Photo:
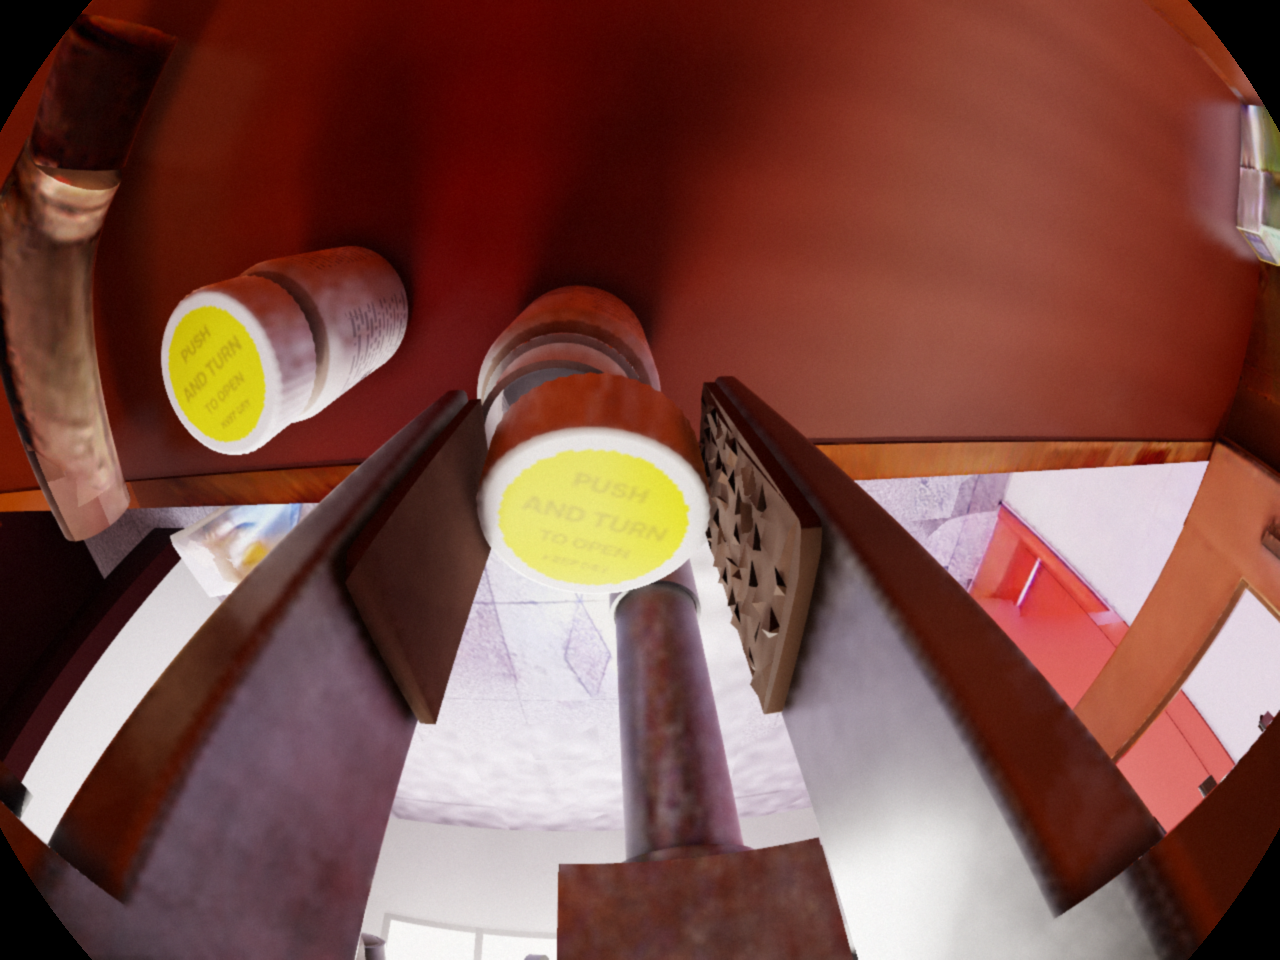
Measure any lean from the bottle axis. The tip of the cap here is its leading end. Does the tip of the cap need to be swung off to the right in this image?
Yes.

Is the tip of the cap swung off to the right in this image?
No.

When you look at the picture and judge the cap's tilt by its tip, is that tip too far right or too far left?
The tip is too far left.

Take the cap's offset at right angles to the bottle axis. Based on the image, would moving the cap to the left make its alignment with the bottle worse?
No

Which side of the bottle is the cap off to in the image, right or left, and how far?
Right, 6.9 mm

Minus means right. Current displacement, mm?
-6.9 mm

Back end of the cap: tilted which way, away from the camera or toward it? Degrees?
Away from the camera, 11°

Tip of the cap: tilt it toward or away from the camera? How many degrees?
Away, 11°

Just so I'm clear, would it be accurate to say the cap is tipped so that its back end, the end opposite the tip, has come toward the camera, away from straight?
No

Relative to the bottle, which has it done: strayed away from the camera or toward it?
away

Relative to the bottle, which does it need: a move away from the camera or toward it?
toward
